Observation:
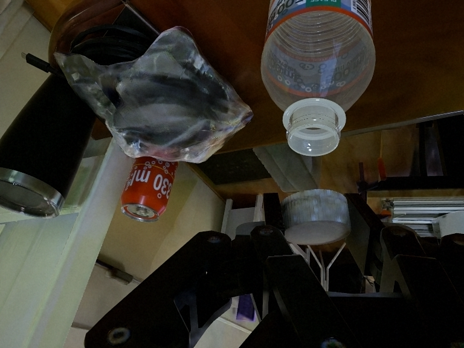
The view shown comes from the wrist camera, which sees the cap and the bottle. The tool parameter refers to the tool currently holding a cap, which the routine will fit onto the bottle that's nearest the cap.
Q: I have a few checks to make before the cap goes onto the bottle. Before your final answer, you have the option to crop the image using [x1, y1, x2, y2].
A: [230, 90, 390, 250]
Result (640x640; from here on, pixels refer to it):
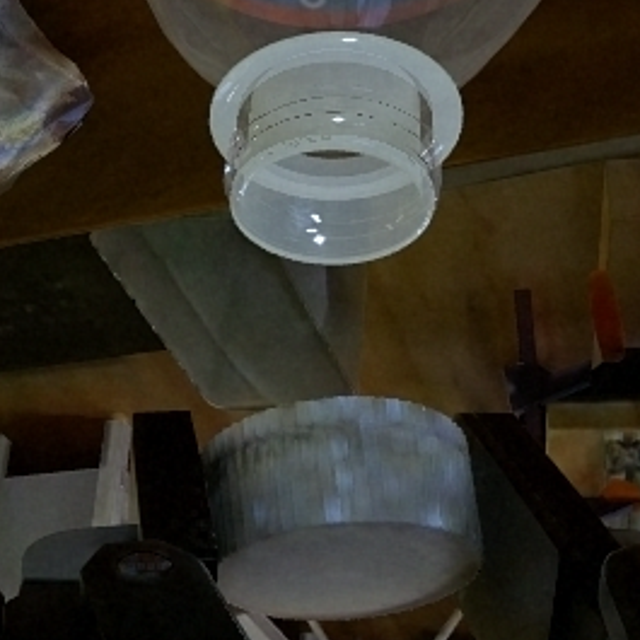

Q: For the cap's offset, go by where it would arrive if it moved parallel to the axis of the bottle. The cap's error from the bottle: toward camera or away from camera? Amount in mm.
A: Away from camera, 3.9 mm.

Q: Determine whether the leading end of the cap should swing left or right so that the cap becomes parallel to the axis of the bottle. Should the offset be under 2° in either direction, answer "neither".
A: right

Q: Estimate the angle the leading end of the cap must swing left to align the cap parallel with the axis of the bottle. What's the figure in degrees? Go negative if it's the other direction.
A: -9

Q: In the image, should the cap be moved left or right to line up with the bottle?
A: Left

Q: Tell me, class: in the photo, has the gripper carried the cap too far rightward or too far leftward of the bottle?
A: It has carried it too far rightward.

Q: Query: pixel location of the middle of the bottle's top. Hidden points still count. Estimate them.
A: [330, 208]

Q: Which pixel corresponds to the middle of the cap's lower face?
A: [329, 457]

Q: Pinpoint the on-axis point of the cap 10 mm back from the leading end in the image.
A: [339, 537]

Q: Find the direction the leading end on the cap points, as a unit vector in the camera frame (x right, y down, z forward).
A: [0.00, -0.85, 0.52]

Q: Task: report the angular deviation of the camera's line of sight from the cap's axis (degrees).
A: 64

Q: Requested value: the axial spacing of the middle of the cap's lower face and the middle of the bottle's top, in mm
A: 33.0

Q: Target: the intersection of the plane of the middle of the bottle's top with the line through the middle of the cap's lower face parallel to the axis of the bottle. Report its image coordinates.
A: [337, 226]

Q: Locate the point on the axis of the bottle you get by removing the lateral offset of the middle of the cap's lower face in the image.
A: [321, 440]

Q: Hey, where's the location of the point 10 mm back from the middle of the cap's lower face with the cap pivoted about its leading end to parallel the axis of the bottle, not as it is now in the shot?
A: [326, 536]

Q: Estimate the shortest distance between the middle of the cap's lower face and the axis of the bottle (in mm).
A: 4.0
